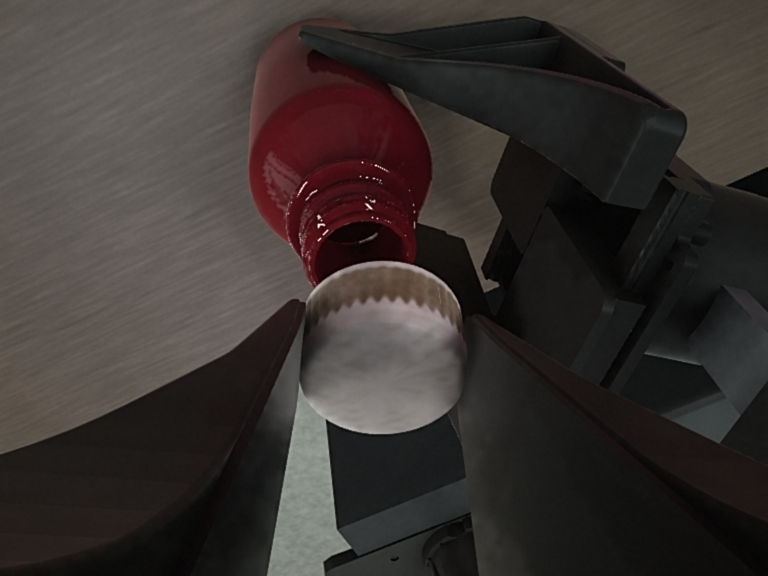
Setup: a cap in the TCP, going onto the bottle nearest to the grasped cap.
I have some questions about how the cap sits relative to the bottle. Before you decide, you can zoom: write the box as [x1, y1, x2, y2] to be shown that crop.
[190, 150, 550, 510]
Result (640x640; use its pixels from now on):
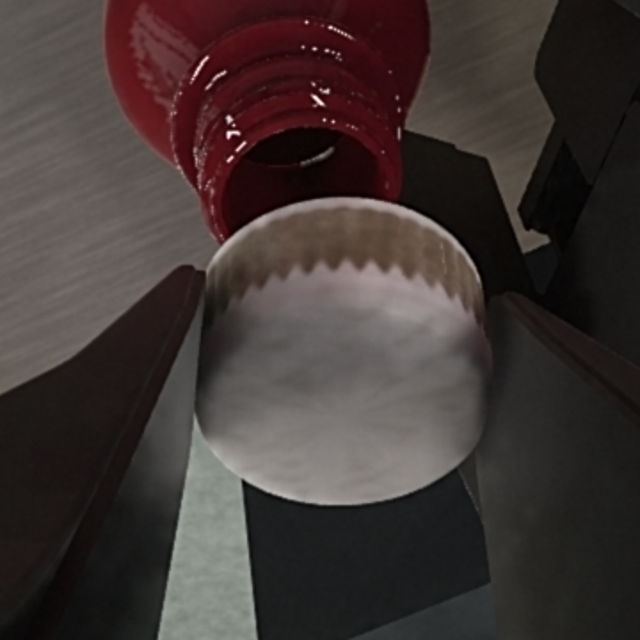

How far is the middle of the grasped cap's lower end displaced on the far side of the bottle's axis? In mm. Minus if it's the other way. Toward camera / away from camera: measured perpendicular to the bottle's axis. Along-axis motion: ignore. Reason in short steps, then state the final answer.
Leading end at (340, 309), bottle at (306, 201)
Gap along the axis ≈ 29.0 mm
Pushed straight on, it lands at (307, 173)
Its miss has a component of 26.7 px closer to the camera
Scale that way ≈ 6.68 px/mm
Offset = 26.7 / 6.68 = 4.0 mm
=> -4.0

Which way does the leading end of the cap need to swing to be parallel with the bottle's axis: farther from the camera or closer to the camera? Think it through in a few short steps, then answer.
If it were straight, the cap would be seen about 38° from end-on
It's seen about 42° from end-on
Its back end leans 42 - 38 = 4° farther from the camera, so its leading end points closer to the camera
=> farther

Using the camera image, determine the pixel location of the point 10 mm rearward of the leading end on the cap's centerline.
(343, 377)

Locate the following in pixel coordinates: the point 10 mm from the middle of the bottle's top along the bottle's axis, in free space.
(315, 243)

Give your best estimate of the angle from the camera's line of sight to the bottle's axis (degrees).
32

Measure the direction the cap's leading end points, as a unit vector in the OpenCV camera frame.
[-0.03, -0.63, 0.78]

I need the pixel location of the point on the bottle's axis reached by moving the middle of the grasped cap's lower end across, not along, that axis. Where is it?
(337, 340)

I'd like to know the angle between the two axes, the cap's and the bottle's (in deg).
8
